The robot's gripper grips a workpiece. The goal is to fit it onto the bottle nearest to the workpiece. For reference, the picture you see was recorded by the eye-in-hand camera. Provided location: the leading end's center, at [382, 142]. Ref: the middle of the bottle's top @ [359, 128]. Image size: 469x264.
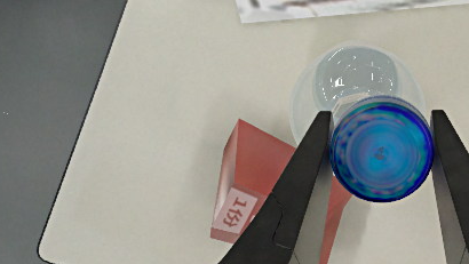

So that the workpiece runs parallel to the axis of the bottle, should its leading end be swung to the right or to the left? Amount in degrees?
3.7° left

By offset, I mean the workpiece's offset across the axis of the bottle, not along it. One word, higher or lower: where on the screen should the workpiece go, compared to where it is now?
lower
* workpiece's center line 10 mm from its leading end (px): [382, 150]
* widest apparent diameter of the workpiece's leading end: 98 px
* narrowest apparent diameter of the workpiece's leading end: 94 px
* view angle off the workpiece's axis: 13.8°
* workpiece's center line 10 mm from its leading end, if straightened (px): [384, 149]
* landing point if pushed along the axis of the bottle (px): [377, 120]
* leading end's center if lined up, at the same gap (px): [361, 152]
